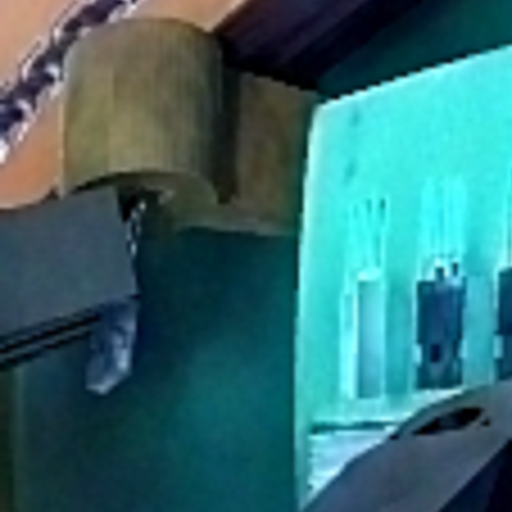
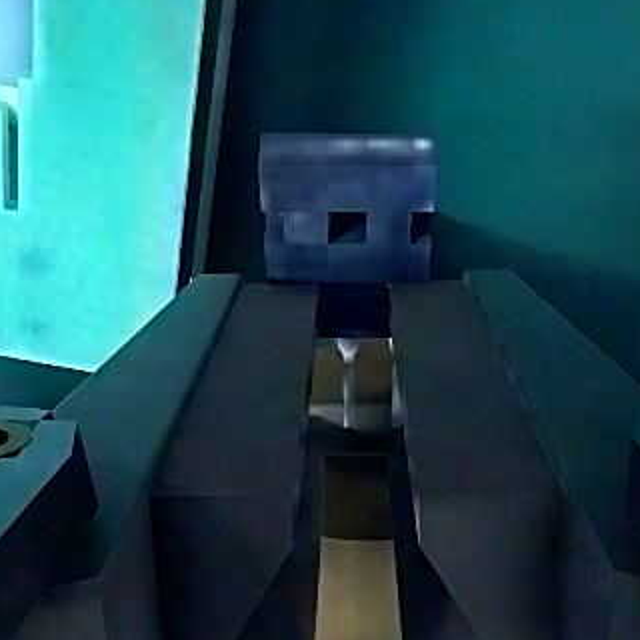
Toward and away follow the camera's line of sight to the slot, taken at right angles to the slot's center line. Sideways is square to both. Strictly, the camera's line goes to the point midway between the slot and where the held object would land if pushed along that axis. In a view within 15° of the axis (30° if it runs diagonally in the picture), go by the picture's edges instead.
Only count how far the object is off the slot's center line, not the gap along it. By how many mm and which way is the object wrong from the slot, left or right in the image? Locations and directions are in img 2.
3.0 mm left
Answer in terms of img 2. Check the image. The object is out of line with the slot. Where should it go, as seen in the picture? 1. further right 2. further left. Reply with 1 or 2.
1
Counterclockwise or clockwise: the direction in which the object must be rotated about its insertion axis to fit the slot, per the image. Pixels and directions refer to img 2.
clockwise
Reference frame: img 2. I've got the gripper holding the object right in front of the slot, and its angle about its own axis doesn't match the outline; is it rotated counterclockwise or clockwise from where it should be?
It's rotated 2.5° counterclockwise from where it should be.
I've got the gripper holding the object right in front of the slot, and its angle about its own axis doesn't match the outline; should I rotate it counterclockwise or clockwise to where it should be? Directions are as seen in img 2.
Rotate it 2.5° clockwise.
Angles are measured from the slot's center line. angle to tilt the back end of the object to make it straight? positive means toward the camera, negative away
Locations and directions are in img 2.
-12.2°
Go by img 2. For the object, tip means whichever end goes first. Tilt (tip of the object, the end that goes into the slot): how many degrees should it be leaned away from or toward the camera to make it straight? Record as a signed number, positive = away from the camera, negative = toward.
-12.2°
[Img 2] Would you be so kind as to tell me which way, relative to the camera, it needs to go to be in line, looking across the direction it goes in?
Away from the camera
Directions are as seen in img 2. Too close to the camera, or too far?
Too close.
